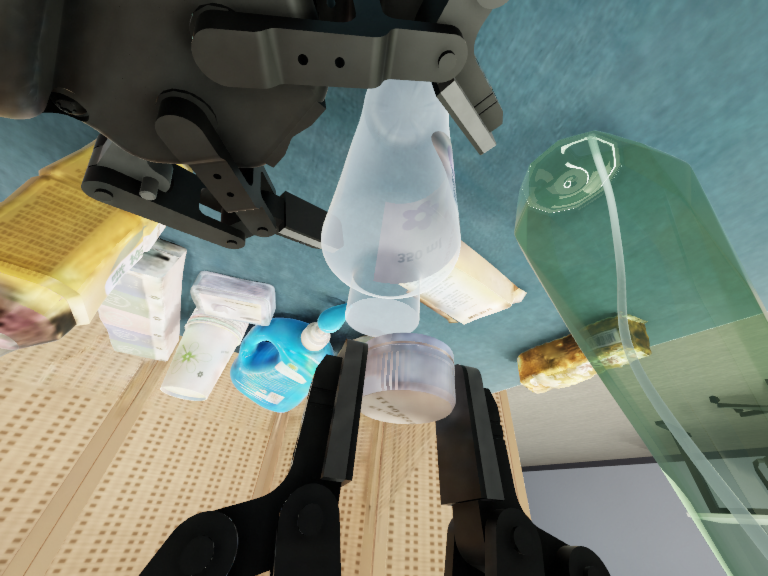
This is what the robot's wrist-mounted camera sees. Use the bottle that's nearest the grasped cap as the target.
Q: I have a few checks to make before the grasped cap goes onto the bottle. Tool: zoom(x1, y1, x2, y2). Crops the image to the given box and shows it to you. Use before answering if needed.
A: zoom(290, 230, 500, 440)
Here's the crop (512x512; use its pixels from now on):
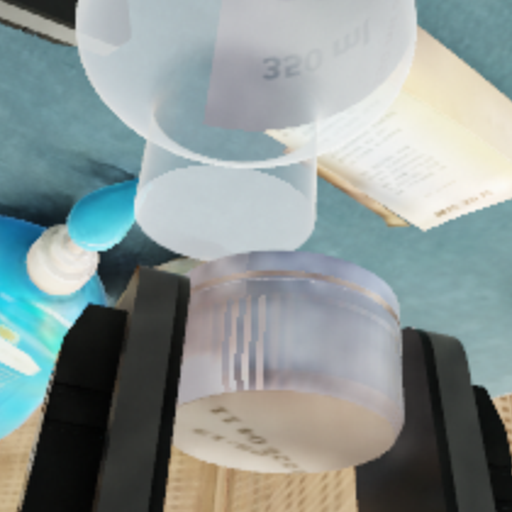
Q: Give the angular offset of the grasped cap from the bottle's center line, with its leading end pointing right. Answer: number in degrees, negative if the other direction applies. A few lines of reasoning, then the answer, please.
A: Leading end at (281, 312)
10 mm back along its center line: (280, 380)
If it were straight, that would be at (279, 381)
The difference has a component of 1.2 px right
At about 7.47 px/mm, that's 1.2 / 7.47 = 0.2 mm
Its rear end leans asin(0.2 / 10) = 1° that way, so its leading end points left
Final answer: -1
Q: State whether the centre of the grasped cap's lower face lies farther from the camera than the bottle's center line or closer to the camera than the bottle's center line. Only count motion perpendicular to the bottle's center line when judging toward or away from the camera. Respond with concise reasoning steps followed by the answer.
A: Leading end at (281, 312), bottle at (223, 218)
Gap along the axis ≈ 8.0 mm
Pushed straight on, it lands at (282, 263)
Its miss has a component of 40.3 px farther from the camera
Scale that way ≈ 3.55 px/mm
Offset = 40.3 / 3.55 = 11.4 mm
Final answer: farther
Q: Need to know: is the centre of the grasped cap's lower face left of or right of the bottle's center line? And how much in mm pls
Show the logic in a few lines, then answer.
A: Leading end at (281, 312), bottle at (223, 218)
Gap along the axis ≈ 8.0 mm
Pushed straight on, it lands at (282, 263)
Its miss has a component of 61.1 px right
Scale that way ≈ 6.93 px/mm
Offset = 61.1 / 6.93 = 8.8 mm
Final answer: 8.8 mm right
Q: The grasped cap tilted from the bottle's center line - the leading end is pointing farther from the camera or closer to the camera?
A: farther
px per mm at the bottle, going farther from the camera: 3.9
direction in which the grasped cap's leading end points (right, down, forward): [0.06, -0.75, 0.66]
